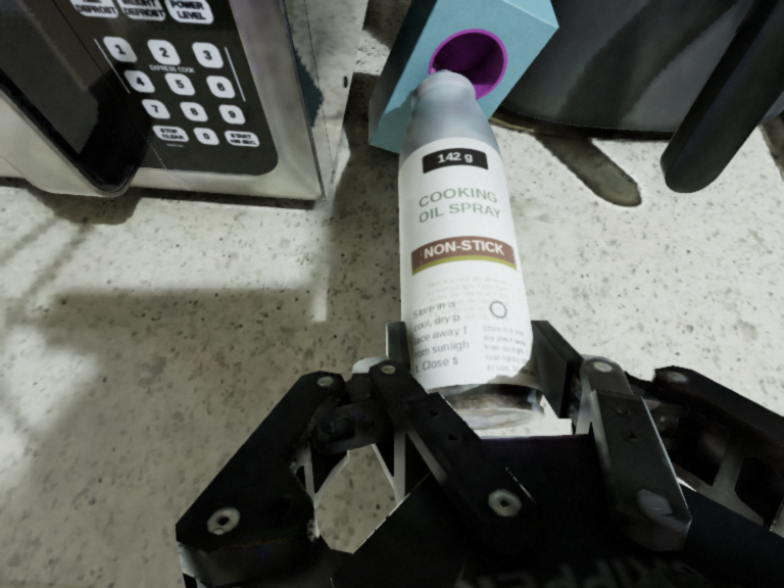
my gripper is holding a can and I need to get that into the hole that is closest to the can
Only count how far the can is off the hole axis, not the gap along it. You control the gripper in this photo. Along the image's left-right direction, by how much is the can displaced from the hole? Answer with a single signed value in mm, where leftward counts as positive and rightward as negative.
+16 mm
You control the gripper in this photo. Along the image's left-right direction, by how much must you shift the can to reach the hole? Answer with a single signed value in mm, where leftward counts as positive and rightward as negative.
-16 mm
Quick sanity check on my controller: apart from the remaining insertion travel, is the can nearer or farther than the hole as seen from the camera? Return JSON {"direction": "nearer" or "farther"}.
{"direction": "farther"}
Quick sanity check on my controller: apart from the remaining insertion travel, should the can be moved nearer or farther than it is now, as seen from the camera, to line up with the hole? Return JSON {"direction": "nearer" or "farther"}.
{"direction": "nearer"}
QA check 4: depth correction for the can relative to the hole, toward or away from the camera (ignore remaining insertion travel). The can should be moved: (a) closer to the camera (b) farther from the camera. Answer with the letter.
a
